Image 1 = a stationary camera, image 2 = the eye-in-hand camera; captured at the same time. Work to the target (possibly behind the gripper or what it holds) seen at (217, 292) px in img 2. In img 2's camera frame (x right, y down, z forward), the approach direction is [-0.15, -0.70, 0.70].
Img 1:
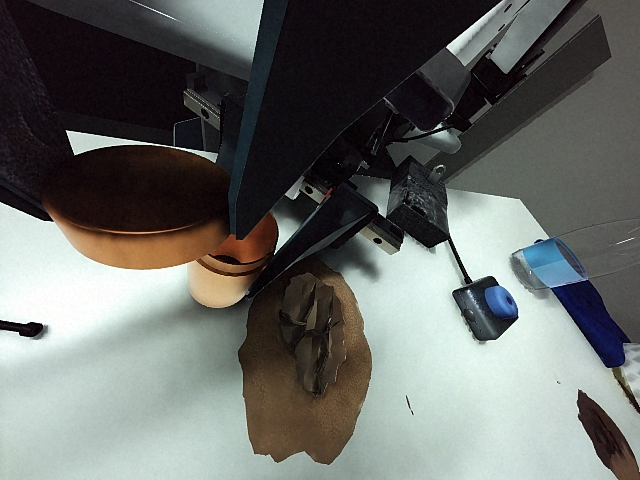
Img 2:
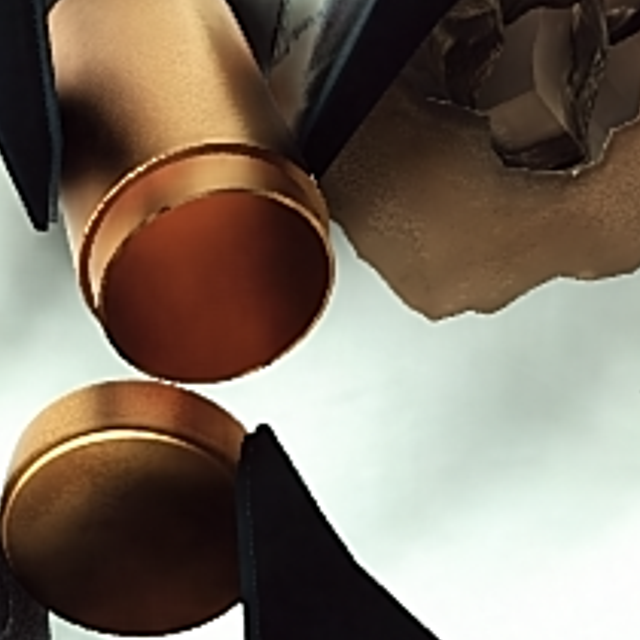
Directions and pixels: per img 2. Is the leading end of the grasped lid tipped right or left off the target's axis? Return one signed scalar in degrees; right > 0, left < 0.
11
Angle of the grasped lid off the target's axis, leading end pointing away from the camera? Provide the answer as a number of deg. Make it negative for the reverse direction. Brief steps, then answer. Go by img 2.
Leading end at (137, 489)
10 mm back along its center line: (132, 539)
If it were straight, that would be at (151, 548)
The difference has a component of 10.9 px towards the camera
At about 5.47 px/mm, that's 10.9 / 5.47 = 2.0 mm
Its back end leans asin(2.0 / 10) = 12° that way, so its leading end points away from the camera
So: 12
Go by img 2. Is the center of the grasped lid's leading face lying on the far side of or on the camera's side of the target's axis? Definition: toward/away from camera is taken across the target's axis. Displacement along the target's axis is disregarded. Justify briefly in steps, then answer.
Img 2: leading end at (137, 489), target at (217, 292)
Img 1: leading end at (163, 215), target at (239, 226)
Let g be the gap along the axis, d the offset away from img 2's camera, and s the offset to the right in img 2
s ≈ -16.6 mm
In img 2 it looks 19.8 mm out along the axis: 0.63 g + 0.77 d + 0.06 s = 19.8
In img 1 it looks -3.2 mm out along the axis: 0.54 g - 0.84 d - 0.06 s = -3.2
Solving: g = 15.1 mm, d = 14.7 mm
So: far side
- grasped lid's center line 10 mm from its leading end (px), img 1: (155, 181)
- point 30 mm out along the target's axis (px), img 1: (259, 168)
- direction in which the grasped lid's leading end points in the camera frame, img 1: [-0.31, 0.67, 0.67]
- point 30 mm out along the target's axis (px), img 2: (275, 456)
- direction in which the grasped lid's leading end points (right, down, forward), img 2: [0.08, -0.60, 0.80]
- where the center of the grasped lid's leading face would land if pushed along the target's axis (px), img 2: (118, 410)
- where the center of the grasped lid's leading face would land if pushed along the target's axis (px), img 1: (168, 242)
